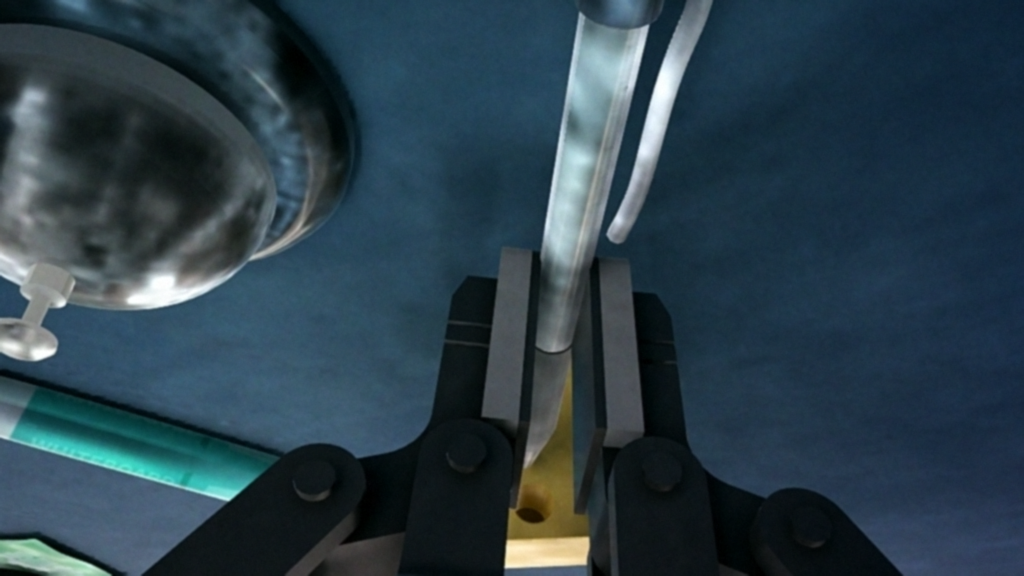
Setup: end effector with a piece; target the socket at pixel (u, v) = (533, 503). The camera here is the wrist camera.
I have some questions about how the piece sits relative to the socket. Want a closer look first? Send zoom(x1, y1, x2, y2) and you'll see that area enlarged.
zoom(420, 350, 630, 560)
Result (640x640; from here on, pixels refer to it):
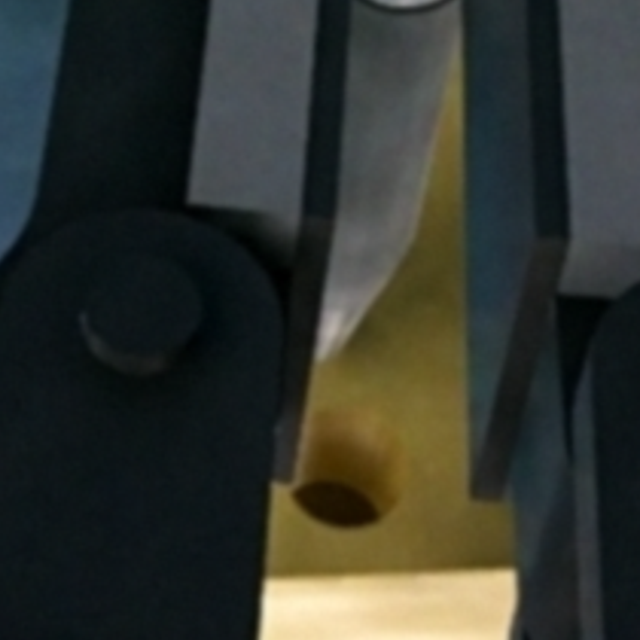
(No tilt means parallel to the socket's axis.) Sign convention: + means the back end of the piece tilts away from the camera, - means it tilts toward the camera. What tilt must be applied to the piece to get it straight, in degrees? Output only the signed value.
-1.7
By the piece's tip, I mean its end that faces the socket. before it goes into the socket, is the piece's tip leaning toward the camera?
yes
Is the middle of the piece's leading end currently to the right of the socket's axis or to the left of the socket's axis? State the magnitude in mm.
left, 3.9 mm
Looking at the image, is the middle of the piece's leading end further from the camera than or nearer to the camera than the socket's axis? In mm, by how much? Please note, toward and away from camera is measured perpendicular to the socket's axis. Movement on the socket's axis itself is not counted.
further, 8.1 mm
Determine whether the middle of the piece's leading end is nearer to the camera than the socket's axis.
no
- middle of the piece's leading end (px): (321, 343)
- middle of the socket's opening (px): (345, 466)
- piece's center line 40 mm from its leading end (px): (374, 76)
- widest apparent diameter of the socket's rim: 127 px
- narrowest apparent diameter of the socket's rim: 120 px
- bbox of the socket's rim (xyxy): [282, 406, 408, 528]
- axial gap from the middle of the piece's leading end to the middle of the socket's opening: 2.5 mm
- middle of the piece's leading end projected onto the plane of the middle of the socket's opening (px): (318, 356)
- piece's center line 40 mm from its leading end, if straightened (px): (376, 94)
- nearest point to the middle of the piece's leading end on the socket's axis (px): (348, 454)
